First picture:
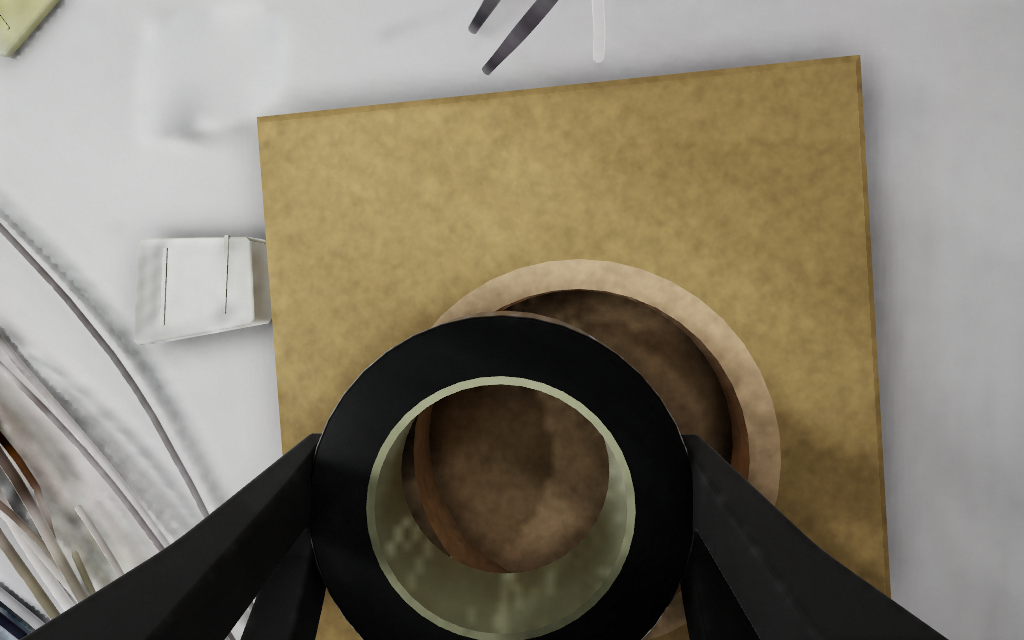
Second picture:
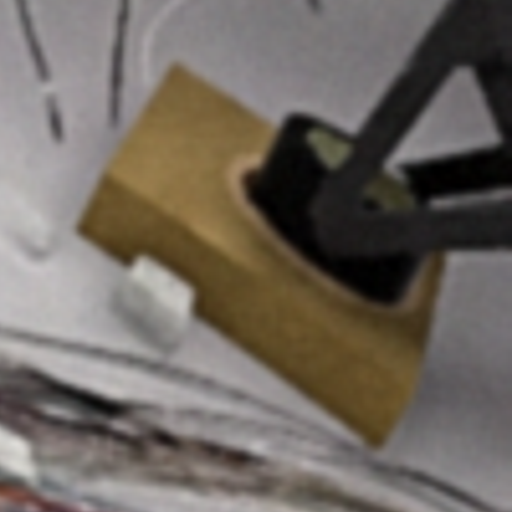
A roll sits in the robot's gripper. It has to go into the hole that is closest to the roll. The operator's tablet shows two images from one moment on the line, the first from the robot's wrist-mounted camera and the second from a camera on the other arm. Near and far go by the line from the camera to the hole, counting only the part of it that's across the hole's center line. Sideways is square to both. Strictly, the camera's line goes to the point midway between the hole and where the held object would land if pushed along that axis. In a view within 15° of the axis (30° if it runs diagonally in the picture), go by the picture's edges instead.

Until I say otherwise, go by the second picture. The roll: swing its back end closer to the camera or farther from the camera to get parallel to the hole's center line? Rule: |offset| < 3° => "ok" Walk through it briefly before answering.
If it were straight, the roll would be seen about 71° from end-on
It's seen about 76° from end-on
Its back end leans 76 - 71 = 5° farther from the camera, so its leading end points closer to the camera
Final answer: Closer
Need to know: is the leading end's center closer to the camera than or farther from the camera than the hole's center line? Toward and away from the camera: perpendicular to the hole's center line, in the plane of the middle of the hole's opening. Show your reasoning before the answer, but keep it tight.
The second picture: leading end at (327, 242), hole at (325, 231)
The first picture: leading end at (505, 470), hole at (577, 456)
Let g be the gap along the axis, d the offset away from the second picture's camera, and s the offset downward in the second picture
s ≈ 2.2 mm
In the second picture it looks -2.0 mm out along the axis: 0.95 g + 0.32 d = -2.0
In the first picture it looks -12.8 mm across the axis (right is positive): 1.0 d + 0.02 s = -12.8
Solving: g = 2.2 mm, d = -12.8 mm
Final answer: Closer
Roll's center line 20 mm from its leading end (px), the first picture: (500, 508)
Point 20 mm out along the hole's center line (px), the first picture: (576, 487)
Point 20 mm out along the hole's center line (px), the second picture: (358, 166)
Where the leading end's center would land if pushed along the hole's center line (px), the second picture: (323, 250)
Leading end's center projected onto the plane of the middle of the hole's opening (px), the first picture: (506, 467)
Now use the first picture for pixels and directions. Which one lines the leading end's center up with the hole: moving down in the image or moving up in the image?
Up
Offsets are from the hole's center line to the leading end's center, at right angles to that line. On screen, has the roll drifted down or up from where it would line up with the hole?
Down
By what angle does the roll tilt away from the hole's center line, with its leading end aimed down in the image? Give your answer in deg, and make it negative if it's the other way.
-1
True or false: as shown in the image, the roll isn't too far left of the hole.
False
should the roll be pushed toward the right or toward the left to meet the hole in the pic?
toward the right
